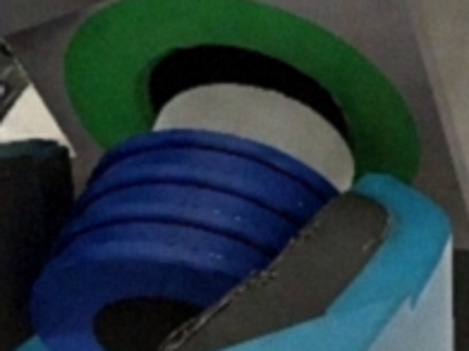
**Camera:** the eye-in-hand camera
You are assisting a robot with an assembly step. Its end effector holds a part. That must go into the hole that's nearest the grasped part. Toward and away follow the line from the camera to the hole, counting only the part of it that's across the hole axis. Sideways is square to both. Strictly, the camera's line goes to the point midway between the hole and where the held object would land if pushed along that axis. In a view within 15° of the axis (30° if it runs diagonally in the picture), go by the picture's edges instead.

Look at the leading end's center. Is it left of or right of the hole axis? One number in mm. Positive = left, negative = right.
-3.5
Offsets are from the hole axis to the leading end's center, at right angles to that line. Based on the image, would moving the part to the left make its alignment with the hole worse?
No
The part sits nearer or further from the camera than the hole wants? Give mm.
Further, 1.6 mm.
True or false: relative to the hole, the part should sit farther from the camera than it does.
False
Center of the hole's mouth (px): (245, 121)
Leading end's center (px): (258, 148)
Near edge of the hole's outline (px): (270, 58)
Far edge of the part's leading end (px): (236, 201)
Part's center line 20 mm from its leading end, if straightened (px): (220, 243)
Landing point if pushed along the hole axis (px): (264, 134)
